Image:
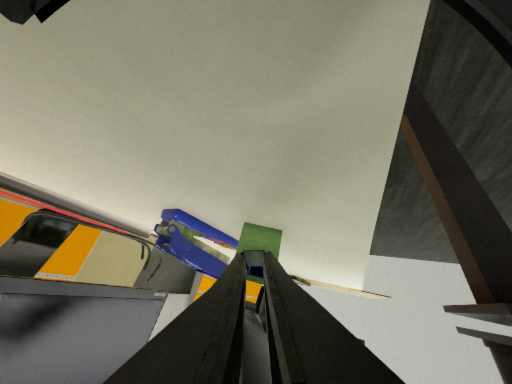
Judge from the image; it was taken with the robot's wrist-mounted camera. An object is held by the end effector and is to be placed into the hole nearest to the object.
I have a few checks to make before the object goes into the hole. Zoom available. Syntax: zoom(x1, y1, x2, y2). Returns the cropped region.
zoom(230, 220, 330, 320)
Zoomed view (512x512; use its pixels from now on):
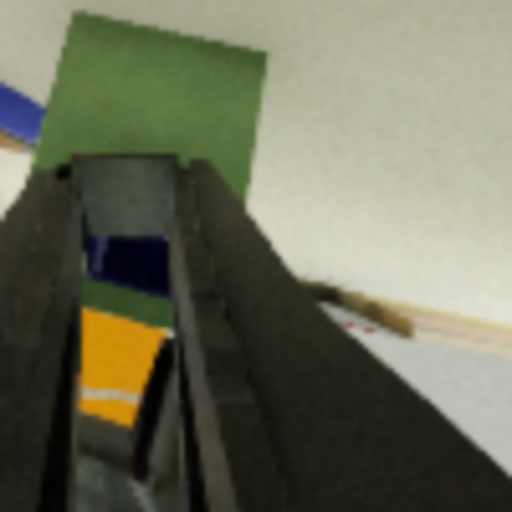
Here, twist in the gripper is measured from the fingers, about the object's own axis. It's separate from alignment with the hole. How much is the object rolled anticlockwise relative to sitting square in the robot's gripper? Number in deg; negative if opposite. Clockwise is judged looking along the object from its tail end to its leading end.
-1
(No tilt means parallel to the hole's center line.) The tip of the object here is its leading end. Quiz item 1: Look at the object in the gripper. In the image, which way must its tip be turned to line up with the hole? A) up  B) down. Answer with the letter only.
A
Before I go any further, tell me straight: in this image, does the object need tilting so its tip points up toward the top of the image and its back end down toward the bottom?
Yes
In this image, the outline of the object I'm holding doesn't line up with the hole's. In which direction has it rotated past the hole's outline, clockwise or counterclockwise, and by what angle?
Counterclockwise, 13°.
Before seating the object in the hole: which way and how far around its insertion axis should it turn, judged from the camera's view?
clockwise 13°
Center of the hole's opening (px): (147, 254)
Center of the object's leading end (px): (128, 253)
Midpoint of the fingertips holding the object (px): (125, 208)
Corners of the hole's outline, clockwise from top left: (105, 211), (202, 235), (192, 299), (91, 272)
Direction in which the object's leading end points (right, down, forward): [0.01, 0.64, 0.77]
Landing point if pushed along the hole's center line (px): (129, 256)
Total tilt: 9°
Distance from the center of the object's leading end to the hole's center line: 0.0028 m
